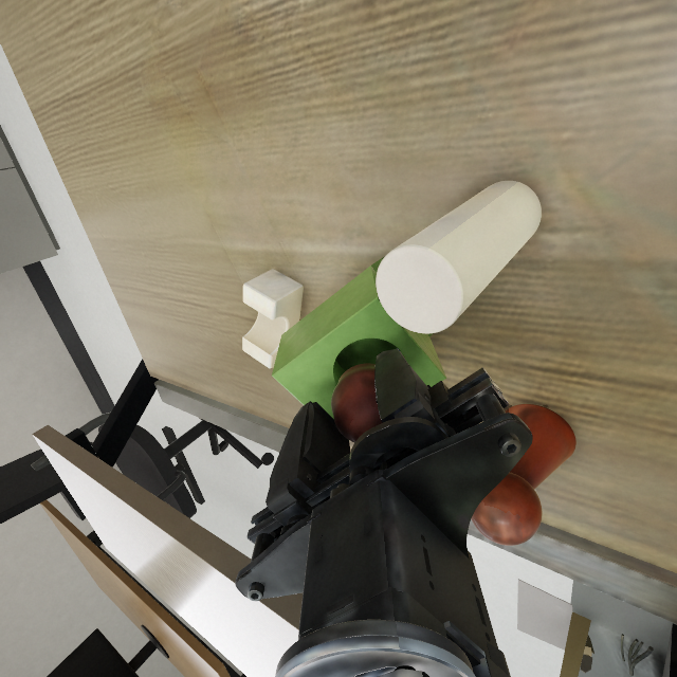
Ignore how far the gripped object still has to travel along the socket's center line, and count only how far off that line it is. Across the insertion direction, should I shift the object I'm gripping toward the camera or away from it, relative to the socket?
I should shift it toward the camera.
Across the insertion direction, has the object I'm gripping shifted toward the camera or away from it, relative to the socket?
It has shifted away from the camera.
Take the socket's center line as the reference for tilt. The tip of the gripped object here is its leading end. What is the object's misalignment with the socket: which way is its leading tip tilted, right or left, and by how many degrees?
Left, 3.8 degrees
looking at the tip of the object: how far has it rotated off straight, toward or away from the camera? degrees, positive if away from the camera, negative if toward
-5.8°
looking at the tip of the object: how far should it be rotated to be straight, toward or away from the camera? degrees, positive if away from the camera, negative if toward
+5.8°
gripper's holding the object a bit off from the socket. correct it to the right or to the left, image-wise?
to the right
